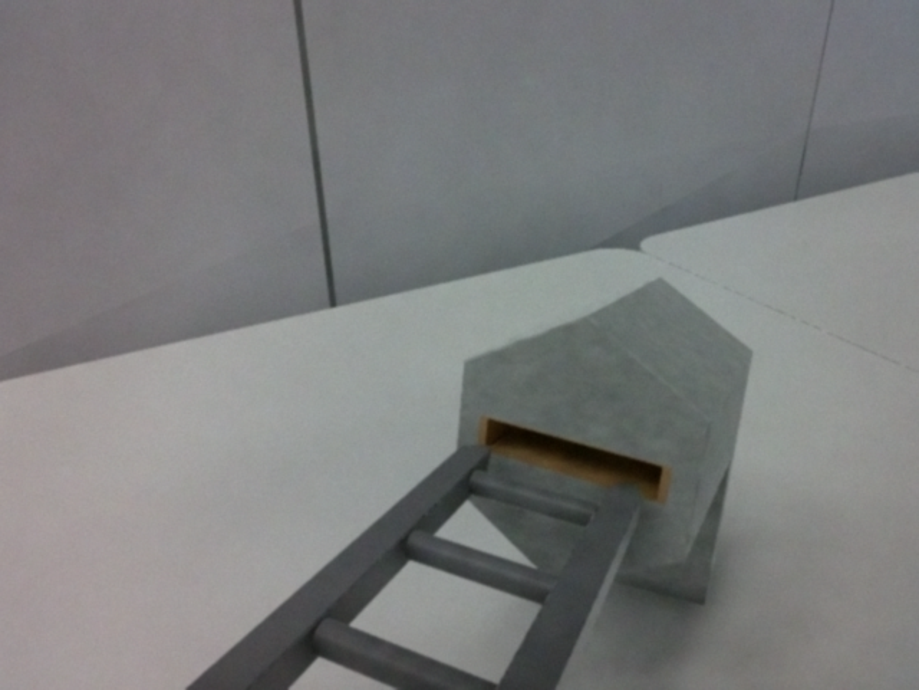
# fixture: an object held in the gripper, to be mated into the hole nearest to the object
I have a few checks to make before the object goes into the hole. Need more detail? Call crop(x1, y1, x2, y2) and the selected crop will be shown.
crop(240, 180, 750, 690)
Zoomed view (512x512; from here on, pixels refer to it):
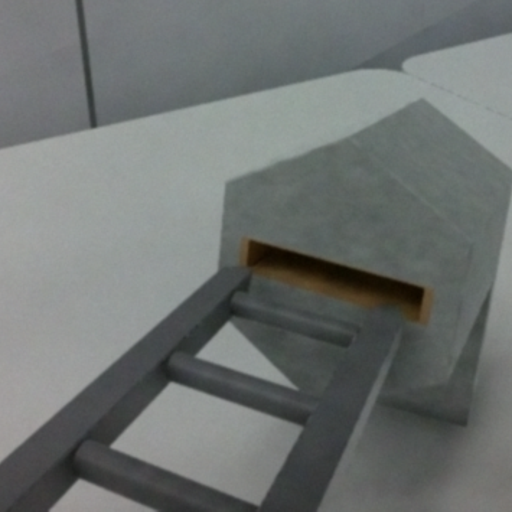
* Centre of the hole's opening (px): [329, 278]
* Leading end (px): [317, 289]
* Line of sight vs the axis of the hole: 29°
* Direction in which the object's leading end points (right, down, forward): [0.41, -0.23, 0.88]
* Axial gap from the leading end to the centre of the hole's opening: 2.8 mm
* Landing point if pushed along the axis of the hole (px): [322, 284]
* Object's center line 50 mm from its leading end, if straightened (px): [184, 420]
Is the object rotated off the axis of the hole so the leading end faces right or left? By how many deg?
Left, 4°
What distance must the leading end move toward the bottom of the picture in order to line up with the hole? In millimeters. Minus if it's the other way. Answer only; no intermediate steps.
-1.6
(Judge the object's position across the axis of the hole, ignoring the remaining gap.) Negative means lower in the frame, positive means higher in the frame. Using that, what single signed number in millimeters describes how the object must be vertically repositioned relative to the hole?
+1.6 mm
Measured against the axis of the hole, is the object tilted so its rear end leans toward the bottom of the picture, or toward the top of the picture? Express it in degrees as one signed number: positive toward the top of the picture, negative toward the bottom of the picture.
-1
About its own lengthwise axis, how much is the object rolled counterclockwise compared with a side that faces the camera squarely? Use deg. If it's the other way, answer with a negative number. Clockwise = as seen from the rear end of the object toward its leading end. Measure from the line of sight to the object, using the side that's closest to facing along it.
26
